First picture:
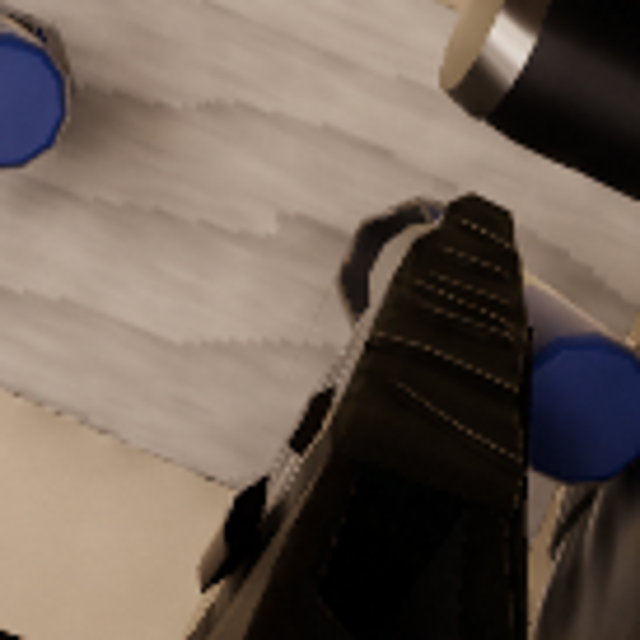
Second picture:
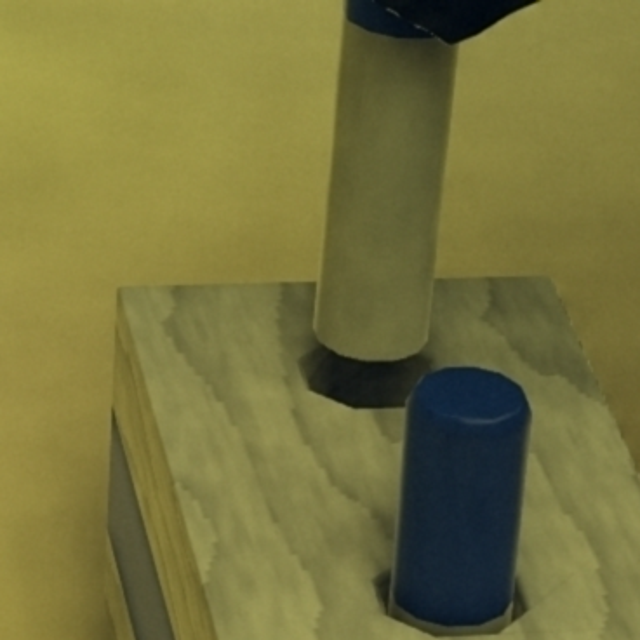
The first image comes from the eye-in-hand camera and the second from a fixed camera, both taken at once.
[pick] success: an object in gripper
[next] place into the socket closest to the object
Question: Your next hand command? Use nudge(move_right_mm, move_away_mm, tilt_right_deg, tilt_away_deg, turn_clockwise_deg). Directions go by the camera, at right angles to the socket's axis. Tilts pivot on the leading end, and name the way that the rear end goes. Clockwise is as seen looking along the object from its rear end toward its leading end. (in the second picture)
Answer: nudge(0.3, -0.3, -1, -3, 0)
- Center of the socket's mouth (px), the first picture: (419, 282)
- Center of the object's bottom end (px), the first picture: (432, 286)
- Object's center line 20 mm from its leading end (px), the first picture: (495, 338)
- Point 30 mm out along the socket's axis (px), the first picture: (496, 335)
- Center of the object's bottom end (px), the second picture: (369, 337)
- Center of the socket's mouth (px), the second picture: (370, 372)
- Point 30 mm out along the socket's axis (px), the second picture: (398, 25)
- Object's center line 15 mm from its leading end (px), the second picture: (387, 162)
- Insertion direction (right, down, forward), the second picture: [-0.10, 0.82, 0.56]
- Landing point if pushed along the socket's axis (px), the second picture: (367, 369)
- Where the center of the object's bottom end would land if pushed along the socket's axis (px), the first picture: (425, 281)

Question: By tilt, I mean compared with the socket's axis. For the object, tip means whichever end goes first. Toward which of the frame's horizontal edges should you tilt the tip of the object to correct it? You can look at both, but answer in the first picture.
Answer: Toward the bottom edge

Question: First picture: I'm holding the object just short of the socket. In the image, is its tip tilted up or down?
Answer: Up
